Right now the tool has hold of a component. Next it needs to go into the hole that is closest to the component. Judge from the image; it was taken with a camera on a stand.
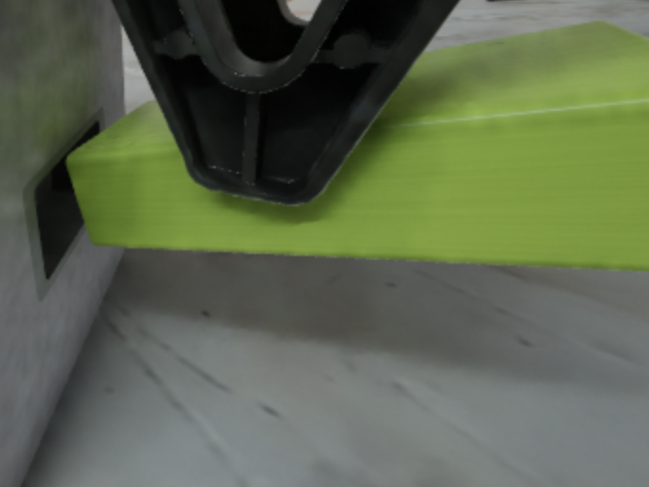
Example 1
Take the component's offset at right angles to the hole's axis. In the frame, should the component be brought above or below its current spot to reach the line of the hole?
Below

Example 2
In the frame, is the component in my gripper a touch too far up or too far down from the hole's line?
up

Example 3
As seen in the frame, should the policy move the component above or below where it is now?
Below

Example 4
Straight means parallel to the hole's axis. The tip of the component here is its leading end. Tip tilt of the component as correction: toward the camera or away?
As correction, the tip should be tilted 17° toward the camera.

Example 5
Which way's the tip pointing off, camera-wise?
Away from the camera.

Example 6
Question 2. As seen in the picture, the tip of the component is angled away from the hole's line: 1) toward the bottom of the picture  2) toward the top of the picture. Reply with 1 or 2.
1

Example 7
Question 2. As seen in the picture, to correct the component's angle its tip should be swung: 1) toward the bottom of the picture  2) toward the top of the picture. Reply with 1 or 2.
2

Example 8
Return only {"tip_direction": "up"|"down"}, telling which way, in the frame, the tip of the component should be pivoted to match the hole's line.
{"tip_direction": "up"}

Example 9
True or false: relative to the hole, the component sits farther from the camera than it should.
True
